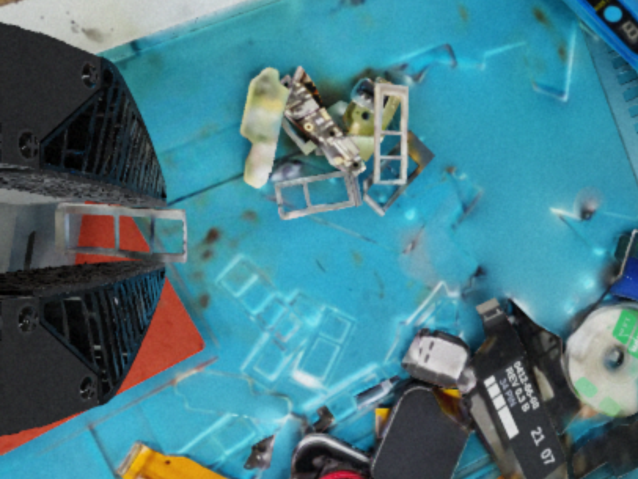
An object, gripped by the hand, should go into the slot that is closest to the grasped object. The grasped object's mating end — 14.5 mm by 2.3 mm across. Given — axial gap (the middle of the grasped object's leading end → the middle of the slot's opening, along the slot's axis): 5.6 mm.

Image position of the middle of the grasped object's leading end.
(56, 227)

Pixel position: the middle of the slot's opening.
(27, 264)

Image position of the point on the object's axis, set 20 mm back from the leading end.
(127, 232)

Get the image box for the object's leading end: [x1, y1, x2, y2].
[54, 203, 58, 253]

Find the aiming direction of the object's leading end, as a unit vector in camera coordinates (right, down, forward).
[-1.00, -0.07, 0.07]

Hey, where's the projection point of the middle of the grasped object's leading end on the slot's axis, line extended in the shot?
(49, 268)

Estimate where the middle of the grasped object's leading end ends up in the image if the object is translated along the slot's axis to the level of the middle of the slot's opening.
(34, 223)

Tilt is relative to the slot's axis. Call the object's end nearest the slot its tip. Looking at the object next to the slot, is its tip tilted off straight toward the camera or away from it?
Its tip is tilted off away from the camera.

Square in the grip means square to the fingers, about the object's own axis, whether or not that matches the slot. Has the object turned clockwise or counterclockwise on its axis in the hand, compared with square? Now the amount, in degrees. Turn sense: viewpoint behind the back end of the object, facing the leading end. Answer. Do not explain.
4° counterclockwise

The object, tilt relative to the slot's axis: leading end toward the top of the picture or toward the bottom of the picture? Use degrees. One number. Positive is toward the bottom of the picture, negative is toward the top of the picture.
5

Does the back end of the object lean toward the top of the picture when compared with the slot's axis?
Yes

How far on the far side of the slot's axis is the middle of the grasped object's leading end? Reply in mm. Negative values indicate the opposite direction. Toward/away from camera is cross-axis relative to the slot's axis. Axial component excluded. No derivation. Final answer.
-1
